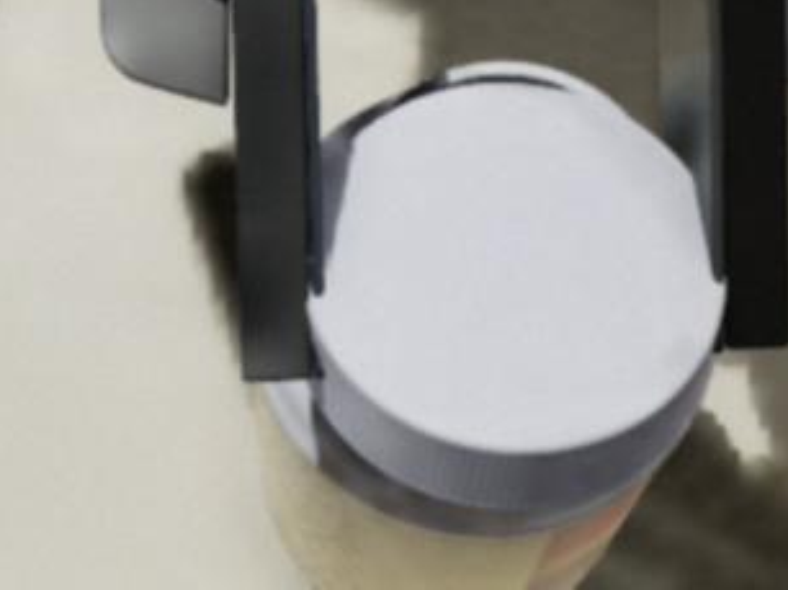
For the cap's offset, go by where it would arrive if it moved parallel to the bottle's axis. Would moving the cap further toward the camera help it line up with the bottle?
No

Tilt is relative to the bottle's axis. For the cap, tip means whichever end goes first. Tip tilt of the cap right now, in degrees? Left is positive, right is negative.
-3.7°

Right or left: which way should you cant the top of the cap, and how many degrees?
Right, 3.7 degrees

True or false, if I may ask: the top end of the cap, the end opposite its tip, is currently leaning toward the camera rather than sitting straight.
False
